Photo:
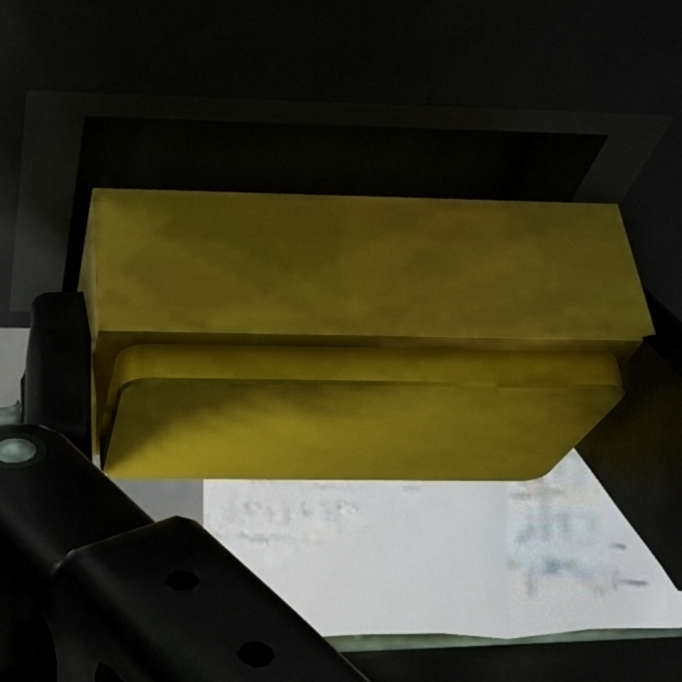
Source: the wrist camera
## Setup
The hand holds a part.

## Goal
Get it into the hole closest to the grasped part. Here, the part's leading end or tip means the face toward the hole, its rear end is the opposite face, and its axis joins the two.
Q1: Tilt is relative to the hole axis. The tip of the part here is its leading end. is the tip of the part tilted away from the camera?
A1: no
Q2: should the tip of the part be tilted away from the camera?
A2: yes
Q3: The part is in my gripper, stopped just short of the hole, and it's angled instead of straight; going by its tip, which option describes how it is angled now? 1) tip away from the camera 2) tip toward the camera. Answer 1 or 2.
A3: 2
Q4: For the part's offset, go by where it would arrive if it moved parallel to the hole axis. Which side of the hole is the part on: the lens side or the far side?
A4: the far side
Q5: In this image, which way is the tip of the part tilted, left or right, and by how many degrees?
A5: Right, 4 degrees
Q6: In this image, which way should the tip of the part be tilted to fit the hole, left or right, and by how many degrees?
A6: Left, 4 degrees
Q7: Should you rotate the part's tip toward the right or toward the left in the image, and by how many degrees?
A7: Toward the left, 4°
